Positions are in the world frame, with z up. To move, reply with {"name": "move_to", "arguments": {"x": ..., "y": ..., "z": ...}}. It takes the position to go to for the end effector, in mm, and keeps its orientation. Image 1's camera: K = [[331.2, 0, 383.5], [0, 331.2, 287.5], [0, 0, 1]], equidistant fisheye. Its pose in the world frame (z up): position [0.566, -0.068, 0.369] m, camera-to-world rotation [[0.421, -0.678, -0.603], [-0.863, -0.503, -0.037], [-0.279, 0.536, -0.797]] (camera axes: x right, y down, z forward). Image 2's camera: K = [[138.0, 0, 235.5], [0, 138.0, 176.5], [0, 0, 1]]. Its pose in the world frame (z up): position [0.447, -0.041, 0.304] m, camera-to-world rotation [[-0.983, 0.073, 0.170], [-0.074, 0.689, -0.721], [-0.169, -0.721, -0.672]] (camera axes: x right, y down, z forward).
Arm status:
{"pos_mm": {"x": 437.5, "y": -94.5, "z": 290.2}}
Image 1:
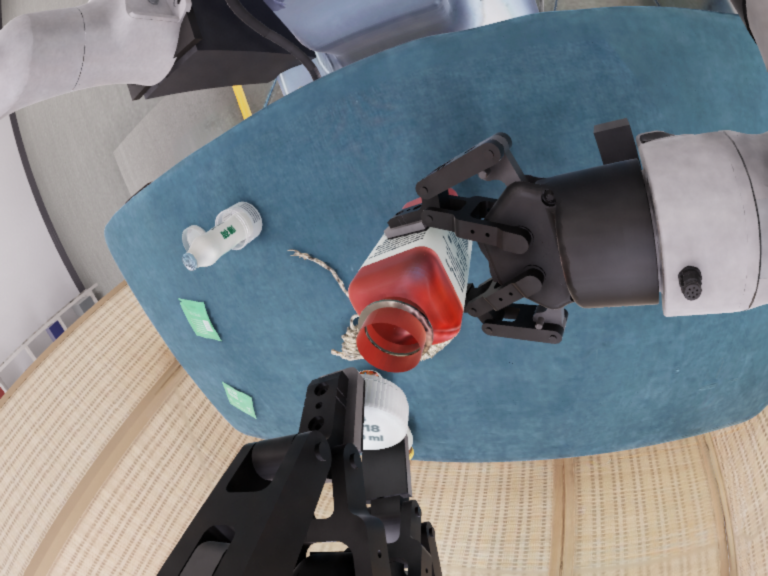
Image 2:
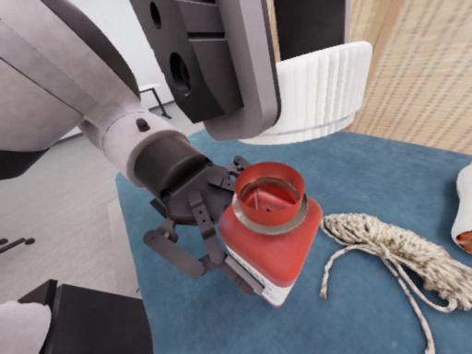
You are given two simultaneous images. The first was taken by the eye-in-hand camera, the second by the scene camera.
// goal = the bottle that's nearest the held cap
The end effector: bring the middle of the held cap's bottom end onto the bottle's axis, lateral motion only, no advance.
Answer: {"name": "move_to", "arguments": {"x": 444.6, "y": -94.0, "z": 290.2}}
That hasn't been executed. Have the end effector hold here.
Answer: {"name": "move_to", "arguments": {"x": 437.5, "y": -94.5, "z": 290.2}}
